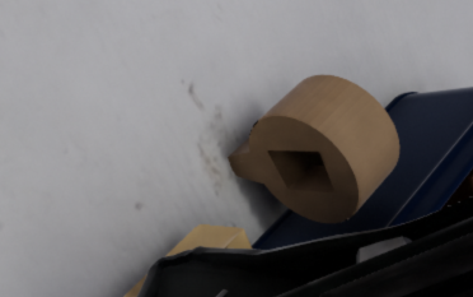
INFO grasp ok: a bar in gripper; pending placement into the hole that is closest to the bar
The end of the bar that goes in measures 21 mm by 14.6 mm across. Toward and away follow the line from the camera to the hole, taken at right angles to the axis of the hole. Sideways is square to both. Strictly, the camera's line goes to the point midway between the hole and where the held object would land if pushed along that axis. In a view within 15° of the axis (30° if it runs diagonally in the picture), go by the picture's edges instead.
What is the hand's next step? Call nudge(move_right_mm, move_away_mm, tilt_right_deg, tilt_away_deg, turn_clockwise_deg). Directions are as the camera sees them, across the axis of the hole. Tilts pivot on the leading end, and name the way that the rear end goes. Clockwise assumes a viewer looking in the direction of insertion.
nudge(-0.4, -9.9, 0, 1, 1)

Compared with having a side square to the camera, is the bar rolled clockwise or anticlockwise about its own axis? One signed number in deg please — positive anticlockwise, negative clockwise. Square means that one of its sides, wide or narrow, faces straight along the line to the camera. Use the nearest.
-33

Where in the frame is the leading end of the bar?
(231, 243)

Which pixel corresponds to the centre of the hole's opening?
(301, 171)

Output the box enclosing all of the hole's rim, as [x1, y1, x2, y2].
[269, 150, 334, 192]

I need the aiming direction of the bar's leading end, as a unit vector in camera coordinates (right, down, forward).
[0.63, -0.56, 0.53]

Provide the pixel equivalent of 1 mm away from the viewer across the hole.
1.9

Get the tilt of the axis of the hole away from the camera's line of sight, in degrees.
53°

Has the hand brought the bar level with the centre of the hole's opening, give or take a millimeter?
No

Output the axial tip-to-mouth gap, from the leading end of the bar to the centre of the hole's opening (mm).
31 mm

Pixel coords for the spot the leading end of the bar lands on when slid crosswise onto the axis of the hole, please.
(242, 231)

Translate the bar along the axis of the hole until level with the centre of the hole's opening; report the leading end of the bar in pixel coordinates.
(289, 185)
